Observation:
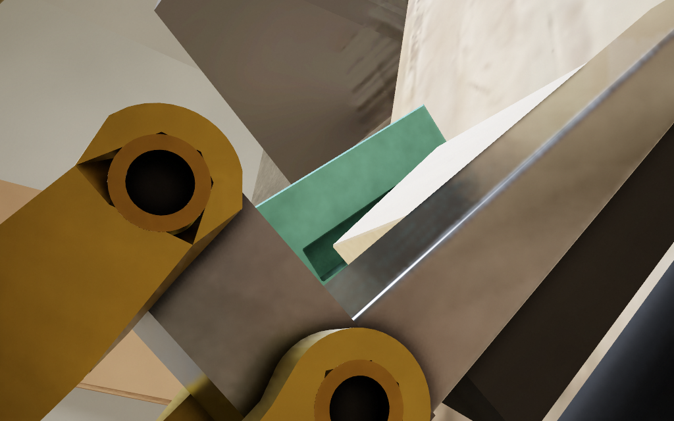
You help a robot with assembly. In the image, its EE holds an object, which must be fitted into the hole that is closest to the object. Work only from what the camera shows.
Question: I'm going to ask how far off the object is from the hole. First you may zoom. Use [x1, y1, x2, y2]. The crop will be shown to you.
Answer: [230, 80, 530, 380]
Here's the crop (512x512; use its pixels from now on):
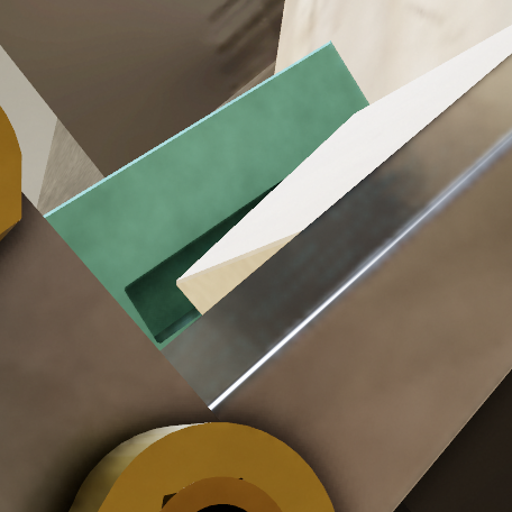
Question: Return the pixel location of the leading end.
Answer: (289, 219)
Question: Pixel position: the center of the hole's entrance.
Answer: (232, 252)
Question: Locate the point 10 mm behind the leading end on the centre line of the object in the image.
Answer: (311, 210)
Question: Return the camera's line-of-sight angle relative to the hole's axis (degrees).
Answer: 31.6°
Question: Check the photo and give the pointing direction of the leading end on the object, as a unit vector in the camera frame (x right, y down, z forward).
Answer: [-0.34, 0.18, 0.92]
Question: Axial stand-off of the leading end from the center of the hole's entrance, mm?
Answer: 32.9 mm
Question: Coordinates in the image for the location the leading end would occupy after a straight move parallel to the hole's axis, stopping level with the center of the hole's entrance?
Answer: (215, 252)
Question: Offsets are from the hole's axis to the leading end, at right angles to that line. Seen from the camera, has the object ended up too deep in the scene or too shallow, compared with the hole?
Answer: Too shallow
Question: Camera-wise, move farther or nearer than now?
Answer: Farther
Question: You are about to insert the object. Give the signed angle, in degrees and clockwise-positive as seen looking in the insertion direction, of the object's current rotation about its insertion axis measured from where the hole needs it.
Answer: -8.4°
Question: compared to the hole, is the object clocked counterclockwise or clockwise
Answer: counterclockwise
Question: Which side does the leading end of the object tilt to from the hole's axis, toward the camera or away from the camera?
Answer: Away
